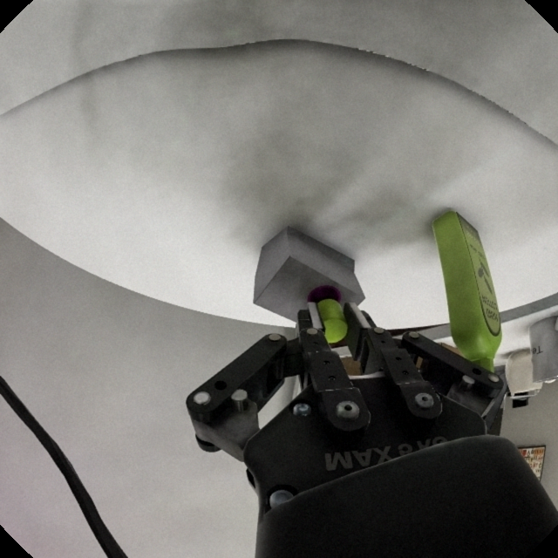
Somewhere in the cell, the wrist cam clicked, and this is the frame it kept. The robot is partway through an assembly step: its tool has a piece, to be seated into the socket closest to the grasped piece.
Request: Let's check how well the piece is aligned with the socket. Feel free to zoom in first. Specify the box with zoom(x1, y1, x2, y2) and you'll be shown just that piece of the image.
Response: zoom(270, 260, 370, 360)
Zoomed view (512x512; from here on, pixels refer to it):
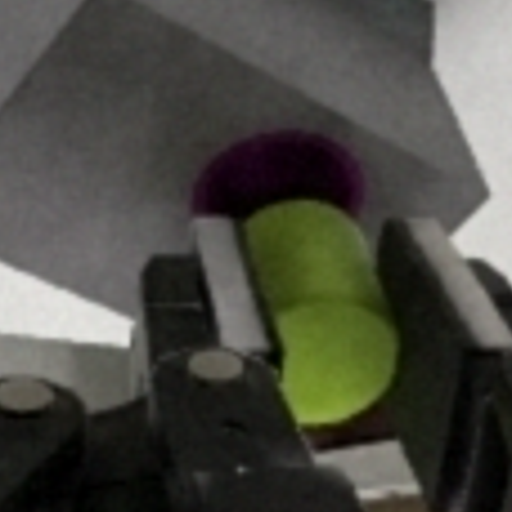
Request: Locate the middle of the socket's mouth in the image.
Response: (278, 200)
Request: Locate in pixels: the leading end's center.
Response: (294, 261)
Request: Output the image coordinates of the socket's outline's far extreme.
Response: (292, 253)
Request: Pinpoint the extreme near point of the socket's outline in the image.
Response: (263, 143)
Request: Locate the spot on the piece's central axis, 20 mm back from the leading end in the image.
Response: (320, 347)
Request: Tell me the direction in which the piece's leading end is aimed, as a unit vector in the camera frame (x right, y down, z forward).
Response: [0.00, -0.42, 0.91]
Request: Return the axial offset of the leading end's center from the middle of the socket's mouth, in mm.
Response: 10.8 mm
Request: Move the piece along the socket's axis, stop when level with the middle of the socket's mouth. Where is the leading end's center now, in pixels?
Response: (281, 209)
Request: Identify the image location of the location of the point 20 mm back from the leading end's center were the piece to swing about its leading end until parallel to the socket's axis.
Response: (322, 370)
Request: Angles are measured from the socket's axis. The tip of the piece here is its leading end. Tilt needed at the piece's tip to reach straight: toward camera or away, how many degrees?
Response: Toward, 11°
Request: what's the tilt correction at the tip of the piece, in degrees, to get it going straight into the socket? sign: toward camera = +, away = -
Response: +11°
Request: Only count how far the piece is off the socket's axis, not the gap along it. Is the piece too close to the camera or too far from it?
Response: Too far
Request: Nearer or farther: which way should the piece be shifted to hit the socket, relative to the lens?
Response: Nearer
